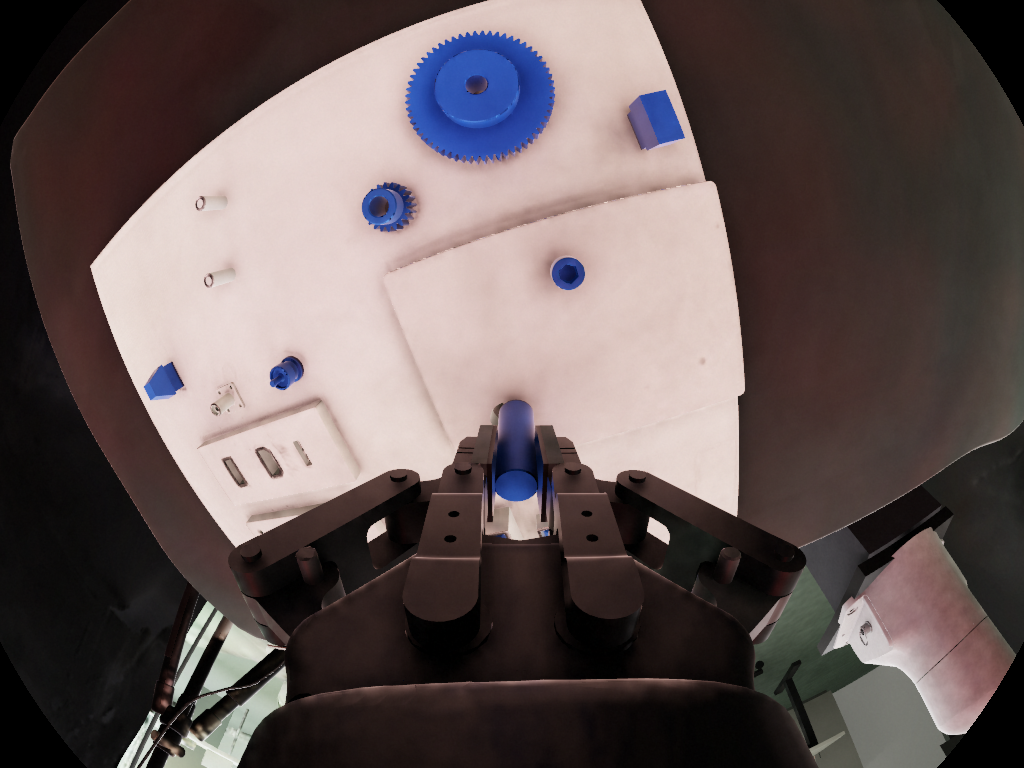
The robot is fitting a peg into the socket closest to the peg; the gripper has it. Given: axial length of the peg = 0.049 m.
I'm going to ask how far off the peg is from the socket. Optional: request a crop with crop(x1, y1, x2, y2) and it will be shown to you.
crop(450, 360, 620, 530)
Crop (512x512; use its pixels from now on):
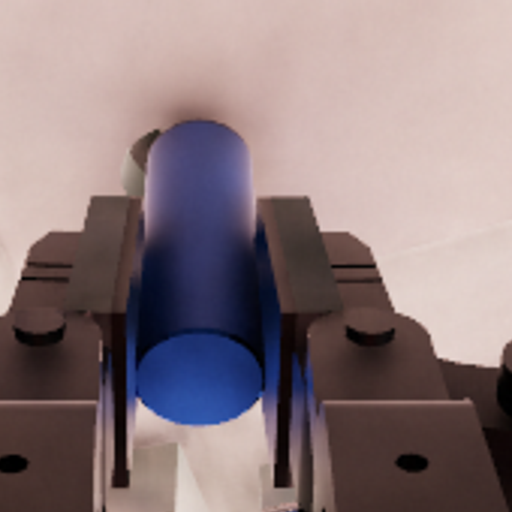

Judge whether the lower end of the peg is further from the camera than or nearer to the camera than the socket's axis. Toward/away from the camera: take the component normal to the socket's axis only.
nearer

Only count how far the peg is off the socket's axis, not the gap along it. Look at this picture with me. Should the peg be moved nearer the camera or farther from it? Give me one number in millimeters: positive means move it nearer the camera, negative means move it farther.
-3.7 mm

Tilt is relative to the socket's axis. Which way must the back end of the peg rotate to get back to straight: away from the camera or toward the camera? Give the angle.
Toward the camera, 4°

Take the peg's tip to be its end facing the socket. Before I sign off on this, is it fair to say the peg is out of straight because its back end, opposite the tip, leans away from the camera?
Yes

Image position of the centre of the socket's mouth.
[176, 176]

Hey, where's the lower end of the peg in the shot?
[199, 163]

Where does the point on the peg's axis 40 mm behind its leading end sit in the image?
[199, 331]

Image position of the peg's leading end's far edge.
[197, 206]

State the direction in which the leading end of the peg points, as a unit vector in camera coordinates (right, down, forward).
[0.01, -0.46, 0.89]

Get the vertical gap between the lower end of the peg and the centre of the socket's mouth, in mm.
2.3 mm

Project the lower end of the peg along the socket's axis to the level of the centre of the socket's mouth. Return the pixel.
[199, 156]

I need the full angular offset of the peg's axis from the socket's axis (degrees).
4°
